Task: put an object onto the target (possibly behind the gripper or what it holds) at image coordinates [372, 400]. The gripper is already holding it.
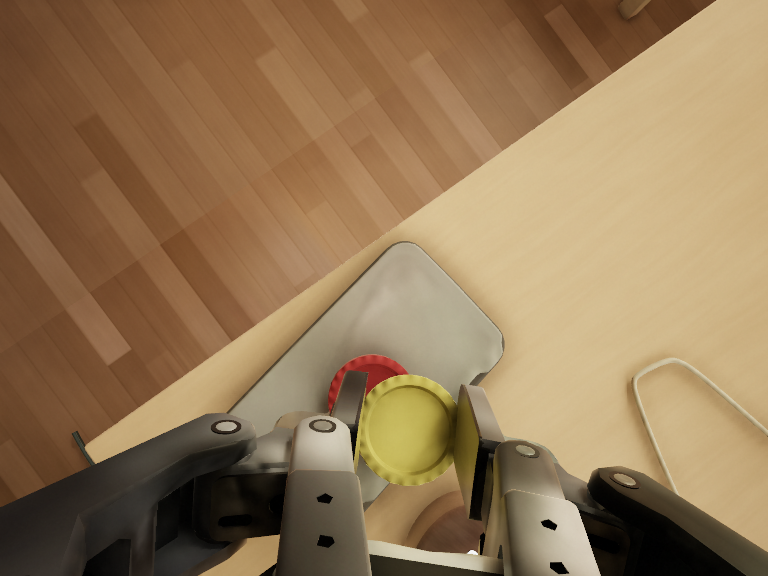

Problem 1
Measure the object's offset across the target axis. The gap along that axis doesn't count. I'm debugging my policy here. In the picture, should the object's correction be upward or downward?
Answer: Upward

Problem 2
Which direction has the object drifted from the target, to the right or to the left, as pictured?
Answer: It has drifted to the right.

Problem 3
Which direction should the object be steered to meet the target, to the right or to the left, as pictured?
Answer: It should be steered to the left.

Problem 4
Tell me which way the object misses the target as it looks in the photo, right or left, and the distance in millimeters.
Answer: Right, 8.9 millimeters

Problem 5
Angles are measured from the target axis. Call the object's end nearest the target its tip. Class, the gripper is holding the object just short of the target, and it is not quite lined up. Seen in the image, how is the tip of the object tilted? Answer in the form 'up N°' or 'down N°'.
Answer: down 5.6°

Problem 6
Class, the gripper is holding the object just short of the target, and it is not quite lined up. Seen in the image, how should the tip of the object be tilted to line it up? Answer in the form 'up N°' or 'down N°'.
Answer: up 5.6°
